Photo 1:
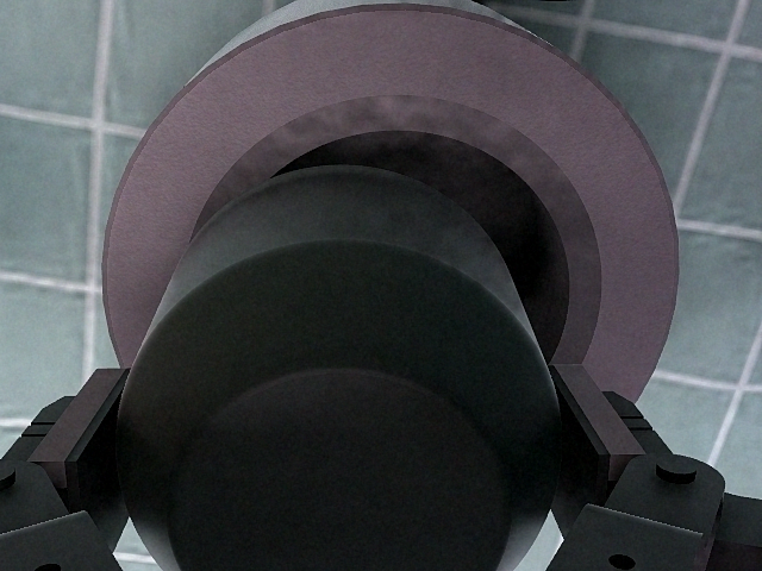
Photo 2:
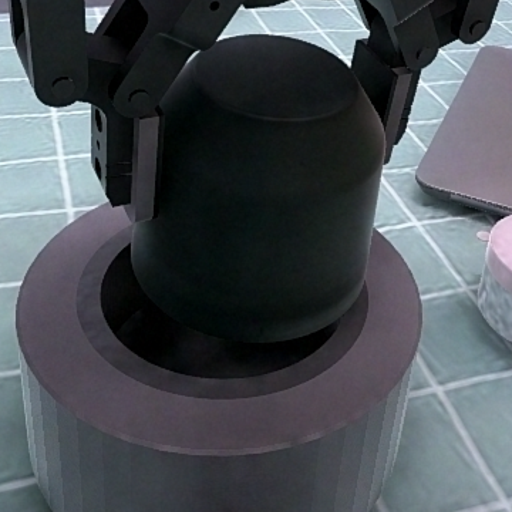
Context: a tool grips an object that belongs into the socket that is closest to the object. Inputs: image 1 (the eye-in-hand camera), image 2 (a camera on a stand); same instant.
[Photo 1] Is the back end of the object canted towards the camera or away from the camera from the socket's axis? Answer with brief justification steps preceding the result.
If it were straight, the object would be seen about 27° from end-on
It's seen about 21° from end-on
Its back end leans 27 - 21 = 6° towards the camera, so its leading end points away from the camera
Final answer: Towards
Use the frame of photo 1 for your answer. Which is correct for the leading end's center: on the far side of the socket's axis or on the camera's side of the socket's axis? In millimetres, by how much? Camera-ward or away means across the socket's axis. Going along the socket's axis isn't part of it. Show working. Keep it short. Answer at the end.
Photo 1: leading end at (343, 343), socket at (393, 305)
Photo 2: leading end at (250, 249), socket at (225, 285)
Let g be the gap along the axis, d the offset away from photo 1's camera, and s the offset to the right in photo 1
s ≈ -11.4 mm
In photo 1 it looks 6.7 mm out along the axis: 0.42 g + 0.9 d + 0.07 s = 6.7
In photo 2 it looks 11.8 mm out along the axis: 0.76 g + 0.57 d - 0.32 s = 11.8
Solving: g = 6.9 mm, d = 5.1 mm
Final answer: Far side, 5.1 mm
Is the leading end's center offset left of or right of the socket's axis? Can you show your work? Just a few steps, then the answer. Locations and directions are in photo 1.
Leading end at (343, 343), socket at (393, 305)
Gap along the axis ≈ 7.1 mm
Pushed straight in, it lands at (343, 328)
Its miss has a component of 52.0 px left
Scale that way ≈ 4.57 px/mm
Offset = 52.0 / 4.57 = 11.4 mm
Final answer: Left
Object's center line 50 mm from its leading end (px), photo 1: (341, 459)
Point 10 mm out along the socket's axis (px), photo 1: (396, 325)
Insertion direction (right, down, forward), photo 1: [-0.04, -0.40, 0.92]
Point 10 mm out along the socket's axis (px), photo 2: (227, 260)
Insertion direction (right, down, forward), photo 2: [-0.09, 0.89, 0.45]
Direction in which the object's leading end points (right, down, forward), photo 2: [-0.15, 0.83, 0.53]
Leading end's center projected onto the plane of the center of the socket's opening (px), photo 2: (249, 266)
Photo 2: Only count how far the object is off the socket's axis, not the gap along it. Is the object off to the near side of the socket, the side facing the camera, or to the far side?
far
